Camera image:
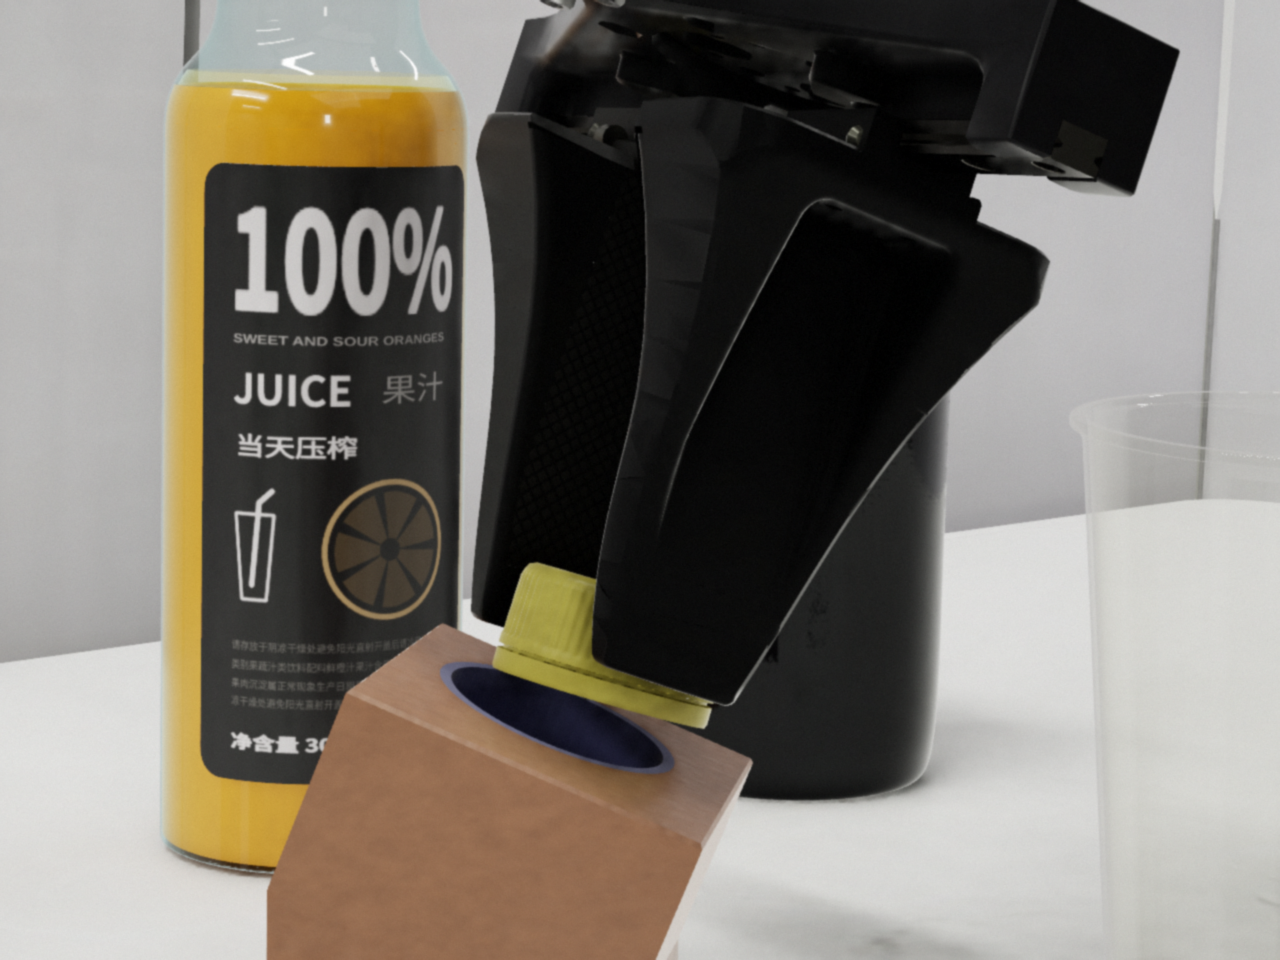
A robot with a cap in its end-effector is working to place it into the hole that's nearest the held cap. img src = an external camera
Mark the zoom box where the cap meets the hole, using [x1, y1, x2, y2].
[340, 460, 830, 950]
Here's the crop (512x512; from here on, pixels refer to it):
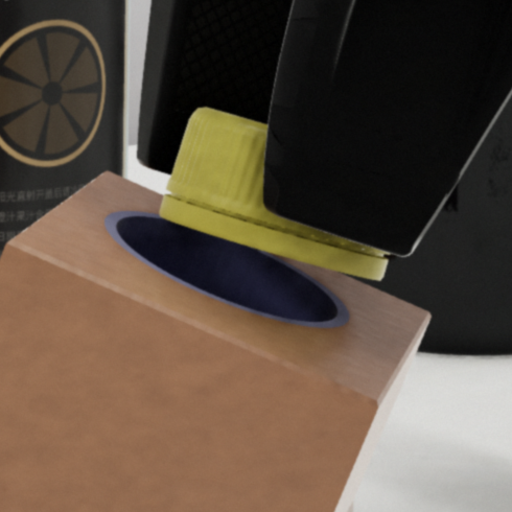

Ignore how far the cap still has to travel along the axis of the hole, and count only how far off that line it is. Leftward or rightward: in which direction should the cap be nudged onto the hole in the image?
Leftward

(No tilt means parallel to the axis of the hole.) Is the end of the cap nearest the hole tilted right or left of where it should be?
right

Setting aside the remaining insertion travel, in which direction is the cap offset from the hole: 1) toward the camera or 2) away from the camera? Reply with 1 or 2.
1

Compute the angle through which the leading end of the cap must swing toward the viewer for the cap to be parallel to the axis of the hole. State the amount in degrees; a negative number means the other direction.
-11

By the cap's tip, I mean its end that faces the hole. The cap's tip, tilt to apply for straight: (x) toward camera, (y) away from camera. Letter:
y
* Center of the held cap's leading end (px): (270, 247)
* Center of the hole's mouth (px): (227, 268)
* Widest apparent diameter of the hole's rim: 238 px
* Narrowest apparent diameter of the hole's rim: 58 px
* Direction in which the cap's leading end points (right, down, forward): [-0.28, 0.96, -0.03]
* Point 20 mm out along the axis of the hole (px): (283, 131)
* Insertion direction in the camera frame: [-0.38, 0.91, 0.16]
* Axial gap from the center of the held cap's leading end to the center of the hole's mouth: 0.0051 m
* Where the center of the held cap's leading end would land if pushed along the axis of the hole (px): (255, 282)
